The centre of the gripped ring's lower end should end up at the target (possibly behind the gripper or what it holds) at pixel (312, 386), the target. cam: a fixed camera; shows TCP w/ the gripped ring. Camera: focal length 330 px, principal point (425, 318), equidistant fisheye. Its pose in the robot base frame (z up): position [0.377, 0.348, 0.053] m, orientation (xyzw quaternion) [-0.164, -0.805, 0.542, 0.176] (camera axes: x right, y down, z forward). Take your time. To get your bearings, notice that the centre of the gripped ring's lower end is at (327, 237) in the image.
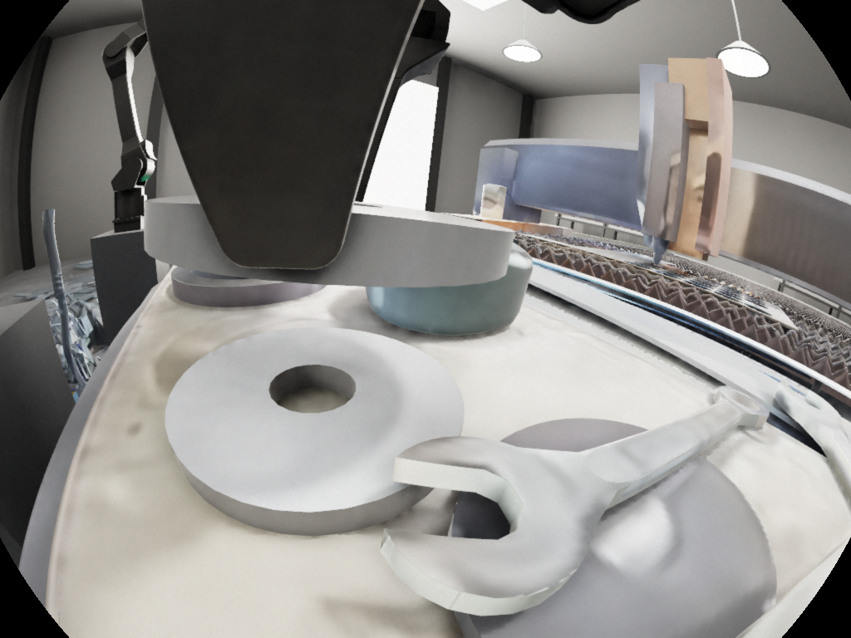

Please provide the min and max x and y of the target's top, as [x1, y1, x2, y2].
[165, 327, 464, 510]
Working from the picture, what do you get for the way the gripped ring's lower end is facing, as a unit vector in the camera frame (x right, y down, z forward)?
[-0.16, 0.93, 0.33]
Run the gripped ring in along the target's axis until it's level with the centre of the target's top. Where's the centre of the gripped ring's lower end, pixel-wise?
(327, 383)
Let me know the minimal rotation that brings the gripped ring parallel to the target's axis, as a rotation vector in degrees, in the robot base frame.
[1, 3, 0]
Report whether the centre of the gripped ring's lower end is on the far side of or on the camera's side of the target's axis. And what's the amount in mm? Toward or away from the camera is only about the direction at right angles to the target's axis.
0.8 mm to the far side
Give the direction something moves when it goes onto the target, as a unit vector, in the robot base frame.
[0.00, 0.00, -1.00]
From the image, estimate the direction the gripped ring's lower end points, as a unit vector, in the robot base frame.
[0.05, -0.01, -1.00]
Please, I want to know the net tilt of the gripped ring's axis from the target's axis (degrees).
3
